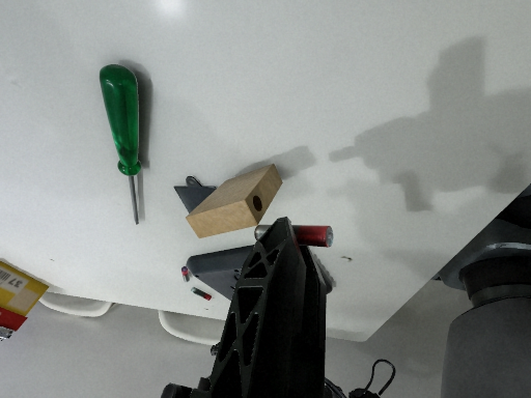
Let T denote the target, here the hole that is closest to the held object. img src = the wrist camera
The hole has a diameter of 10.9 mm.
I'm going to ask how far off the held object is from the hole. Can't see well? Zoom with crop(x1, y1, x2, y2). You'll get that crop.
crop(200, 160, 350, 310)
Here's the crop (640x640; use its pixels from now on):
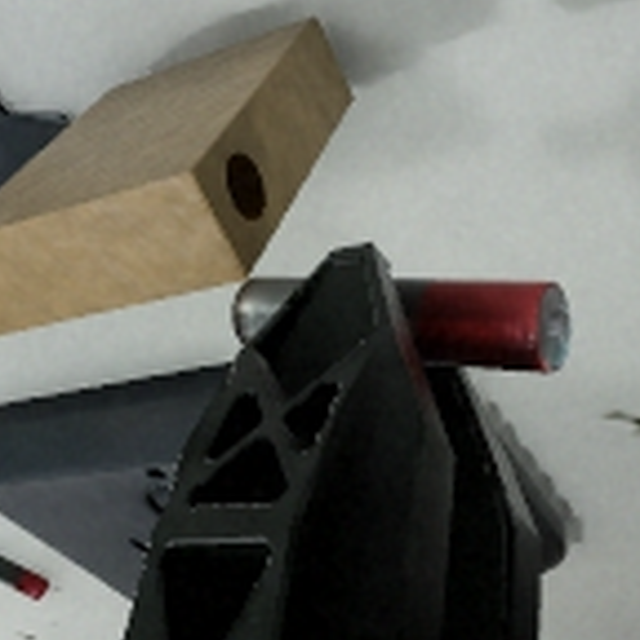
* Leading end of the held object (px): (252, 313)
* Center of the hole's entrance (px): (246, 186)
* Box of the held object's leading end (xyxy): [228, 276, 275, 351]
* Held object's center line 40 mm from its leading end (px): (527, 325)
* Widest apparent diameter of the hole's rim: 71 px
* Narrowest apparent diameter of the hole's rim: 35 px
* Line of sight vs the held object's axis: 51°
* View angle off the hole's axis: 60°
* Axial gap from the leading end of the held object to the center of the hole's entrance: 4.1 mm
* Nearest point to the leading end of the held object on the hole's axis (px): (269, 180)
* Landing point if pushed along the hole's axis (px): (227, 318)
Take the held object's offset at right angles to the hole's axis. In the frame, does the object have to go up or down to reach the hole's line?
It has to go up in the frame.
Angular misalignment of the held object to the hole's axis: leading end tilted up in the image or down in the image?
Up
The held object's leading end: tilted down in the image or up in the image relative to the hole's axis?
Up
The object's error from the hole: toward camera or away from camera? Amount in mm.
Toward camera, 13.8 mm.
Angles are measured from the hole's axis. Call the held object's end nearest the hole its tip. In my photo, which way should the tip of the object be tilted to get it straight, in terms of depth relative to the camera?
Toward the camera
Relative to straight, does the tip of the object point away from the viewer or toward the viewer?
away
